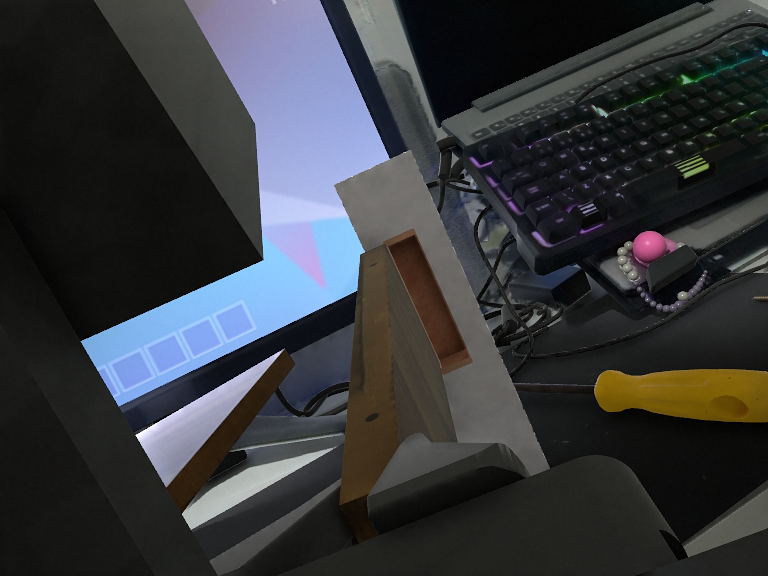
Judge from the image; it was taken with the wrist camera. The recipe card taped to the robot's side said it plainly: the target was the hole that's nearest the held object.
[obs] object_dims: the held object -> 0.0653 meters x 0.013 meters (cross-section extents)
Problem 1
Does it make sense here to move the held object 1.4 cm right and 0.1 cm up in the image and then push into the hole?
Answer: Not yet. Tilt the held object's tail end 6° up in the image, pivoting on its leading end. Then make that move, and push it straight in.
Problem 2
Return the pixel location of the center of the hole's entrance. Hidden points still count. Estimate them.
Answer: (428, 303)
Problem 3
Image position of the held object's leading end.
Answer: (400, 309)
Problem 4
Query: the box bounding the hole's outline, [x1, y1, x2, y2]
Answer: [386, 234, 469, 369]
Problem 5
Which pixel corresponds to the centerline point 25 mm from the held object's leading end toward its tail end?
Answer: (402, 326)
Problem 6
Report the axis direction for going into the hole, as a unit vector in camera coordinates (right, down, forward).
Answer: [0.01, -0.18, 0.98]
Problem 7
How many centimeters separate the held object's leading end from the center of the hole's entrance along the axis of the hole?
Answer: Can't tell exactly from nearly end-on: probably 0.5 to 4.1 cm. A side view would settle it.
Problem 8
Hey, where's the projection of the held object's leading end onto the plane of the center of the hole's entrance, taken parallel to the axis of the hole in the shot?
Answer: (400, 305)
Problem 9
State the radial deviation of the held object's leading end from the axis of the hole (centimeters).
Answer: 1.4
